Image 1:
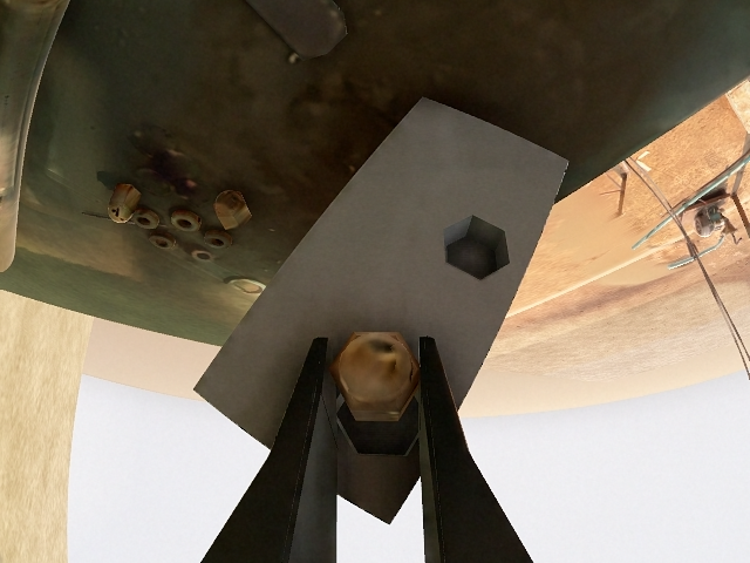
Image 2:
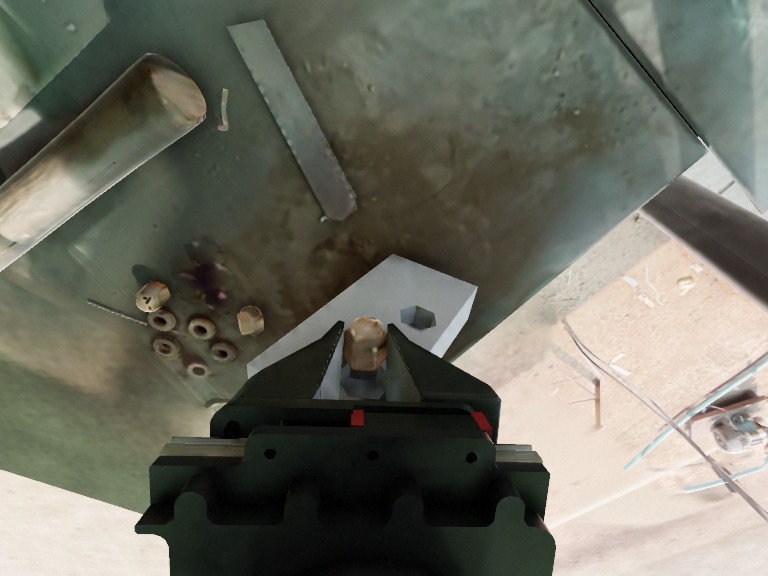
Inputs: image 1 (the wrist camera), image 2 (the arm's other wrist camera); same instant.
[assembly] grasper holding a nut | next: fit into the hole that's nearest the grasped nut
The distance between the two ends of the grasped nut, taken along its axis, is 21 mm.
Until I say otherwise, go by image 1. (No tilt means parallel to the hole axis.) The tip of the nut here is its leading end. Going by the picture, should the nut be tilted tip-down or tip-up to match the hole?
tip-up
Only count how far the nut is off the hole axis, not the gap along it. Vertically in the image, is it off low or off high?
High
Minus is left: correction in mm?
0.7 mm
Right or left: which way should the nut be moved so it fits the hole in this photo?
right
